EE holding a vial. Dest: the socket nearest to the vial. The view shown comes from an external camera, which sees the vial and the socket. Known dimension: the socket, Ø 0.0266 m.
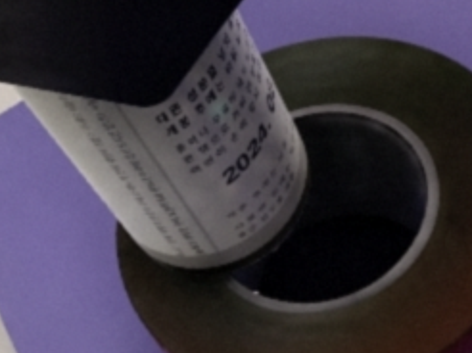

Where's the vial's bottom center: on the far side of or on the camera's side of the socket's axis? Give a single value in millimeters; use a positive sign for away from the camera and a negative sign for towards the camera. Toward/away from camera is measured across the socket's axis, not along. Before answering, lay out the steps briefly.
Bottom at (220, 195), socket at (314, 204)
Gap along the axis ≈ 1.8 mm
Pushed straight in, it lands at (224, 202)
Its miss has a component of 38.8 px away from the camera
Scale that way ≈ 6.62 px/mm
Offset = 38.8 / 6.62 = 5.9 mm
So: 5.9
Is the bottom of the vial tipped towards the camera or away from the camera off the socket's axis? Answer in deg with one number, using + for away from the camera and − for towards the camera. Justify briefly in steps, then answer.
If it were straight, the vial would be seen about 36° from end-on
It's seen about 34° from end-on
Its back end leans 36 - 34 = 2° towards the camera, so its bottom points away from the camera
So: 2
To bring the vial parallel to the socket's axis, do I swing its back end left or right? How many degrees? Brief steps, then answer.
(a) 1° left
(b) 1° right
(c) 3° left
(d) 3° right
Bottom at (220, 195)
10 mm back along its center line: (195, 155)
If it were straight, that would be at (199, 151)
The difference has a component of 4.7 px left
At about 8.45 px/mm, that's 4.7 / 8.45 = 0.6 mm
Its back end leans asin(0.6 / 10) = 3° that way, so its bottom points right
So: d
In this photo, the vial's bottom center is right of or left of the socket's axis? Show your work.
Bottom at (220, 195), socket at (314, 204)
Gap along the axis ≈ 1.8 mm
Pushed straight in, it lands at (224, 202)
Its miss has a component of 81.4 px left
Scale that way ≈ 8.12 px/mm
Offset = 81.4 / 8.12 = 10.0 mm
So: left
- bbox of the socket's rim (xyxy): [209, 113, 424, 301]
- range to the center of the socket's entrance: 16.9 cm
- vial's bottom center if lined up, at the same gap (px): (311, 197)
